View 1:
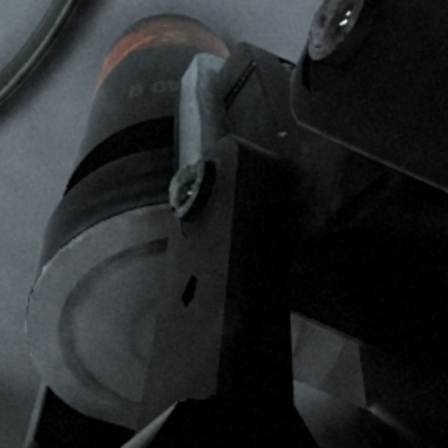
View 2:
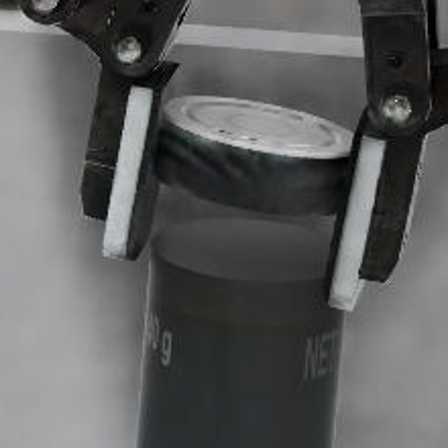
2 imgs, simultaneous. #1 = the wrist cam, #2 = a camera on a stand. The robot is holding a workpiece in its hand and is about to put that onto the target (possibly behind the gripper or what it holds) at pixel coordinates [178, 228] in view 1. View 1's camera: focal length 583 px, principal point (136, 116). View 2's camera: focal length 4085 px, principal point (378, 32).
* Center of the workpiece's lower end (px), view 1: (179, 266)
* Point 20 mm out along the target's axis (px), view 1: (184, 306)
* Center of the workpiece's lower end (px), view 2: (249, 186)
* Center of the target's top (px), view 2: (251, 249)
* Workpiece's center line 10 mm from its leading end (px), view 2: (258, 138)
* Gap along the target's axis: 13.3 mm
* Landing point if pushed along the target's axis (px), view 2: (243, 250)
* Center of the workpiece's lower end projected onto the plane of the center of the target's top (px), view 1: (175, 218)
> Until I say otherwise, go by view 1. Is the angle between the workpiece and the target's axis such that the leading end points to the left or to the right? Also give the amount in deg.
1.2° left
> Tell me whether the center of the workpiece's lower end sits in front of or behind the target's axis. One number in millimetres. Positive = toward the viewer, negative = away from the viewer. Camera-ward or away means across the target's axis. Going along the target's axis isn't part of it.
1.8
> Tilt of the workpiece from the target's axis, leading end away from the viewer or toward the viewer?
Toward
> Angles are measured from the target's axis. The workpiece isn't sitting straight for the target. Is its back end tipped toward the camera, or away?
Away
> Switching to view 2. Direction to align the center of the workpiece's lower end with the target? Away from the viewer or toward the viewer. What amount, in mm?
1.1 mm away
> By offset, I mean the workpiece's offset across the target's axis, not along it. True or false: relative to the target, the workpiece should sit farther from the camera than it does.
True
